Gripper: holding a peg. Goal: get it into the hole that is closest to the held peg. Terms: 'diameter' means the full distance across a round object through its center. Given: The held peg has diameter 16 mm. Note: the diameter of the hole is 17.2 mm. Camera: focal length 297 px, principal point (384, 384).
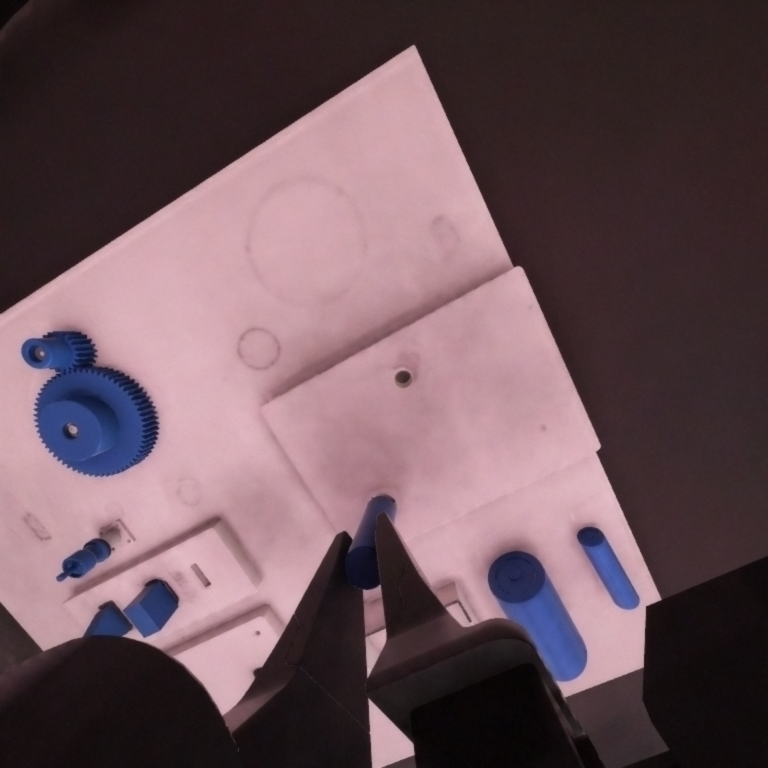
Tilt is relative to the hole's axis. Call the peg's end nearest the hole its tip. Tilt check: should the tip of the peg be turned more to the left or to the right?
left
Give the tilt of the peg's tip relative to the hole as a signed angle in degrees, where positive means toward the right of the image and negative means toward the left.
+6°
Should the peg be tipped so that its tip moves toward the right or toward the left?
Its tip should move toward the left.
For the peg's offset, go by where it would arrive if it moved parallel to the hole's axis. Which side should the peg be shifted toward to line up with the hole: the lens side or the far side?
the far side
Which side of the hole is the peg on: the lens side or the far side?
the lens side
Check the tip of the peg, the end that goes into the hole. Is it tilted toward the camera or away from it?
Away from it
